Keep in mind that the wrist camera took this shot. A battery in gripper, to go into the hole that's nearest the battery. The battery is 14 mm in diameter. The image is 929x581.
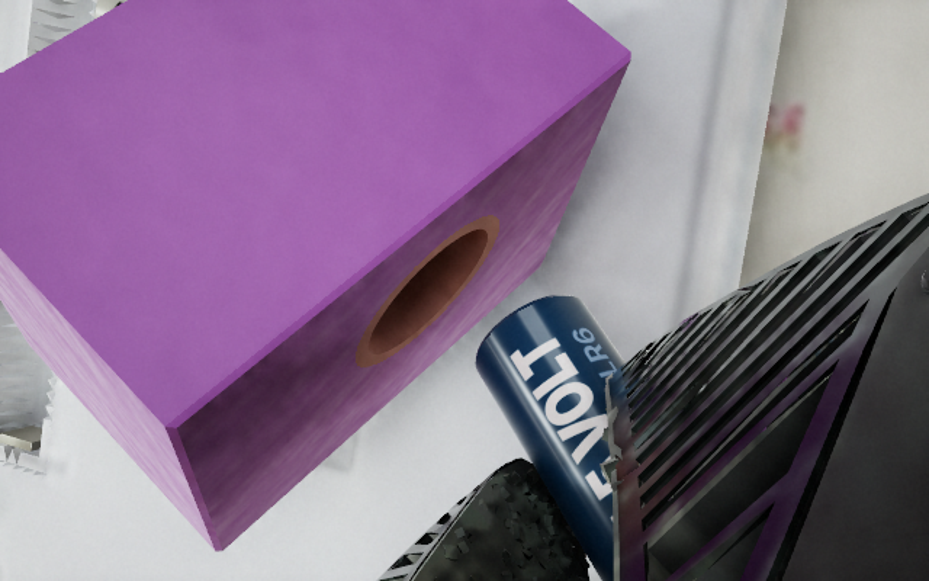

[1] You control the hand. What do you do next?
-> Swing the battery's rear end 13° toward the top of the picture and 18° to the far side, pivoting on its leading end. Shift the battery 4.2 mm toward the bottom of the picture and 3.2 mm to the near side. Then slide it straight in.
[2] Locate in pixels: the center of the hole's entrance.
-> (429, 292)
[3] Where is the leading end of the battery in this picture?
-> (527, 333)
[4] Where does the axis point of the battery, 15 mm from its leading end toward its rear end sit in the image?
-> (598, 442)
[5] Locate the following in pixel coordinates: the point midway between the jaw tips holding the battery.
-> (618, 466)
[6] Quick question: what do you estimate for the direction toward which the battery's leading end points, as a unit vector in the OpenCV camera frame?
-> [-0.45, -0.73, 0.51]
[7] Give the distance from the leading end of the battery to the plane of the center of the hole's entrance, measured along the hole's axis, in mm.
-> 10.6 mm
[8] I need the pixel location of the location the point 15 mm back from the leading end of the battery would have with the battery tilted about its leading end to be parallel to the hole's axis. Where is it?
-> (629, 427)
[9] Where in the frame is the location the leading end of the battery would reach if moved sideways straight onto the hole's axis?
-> (498, 357)
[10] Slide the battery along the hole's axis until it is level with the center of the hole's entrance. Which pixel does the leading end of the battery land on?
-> (460, 270)
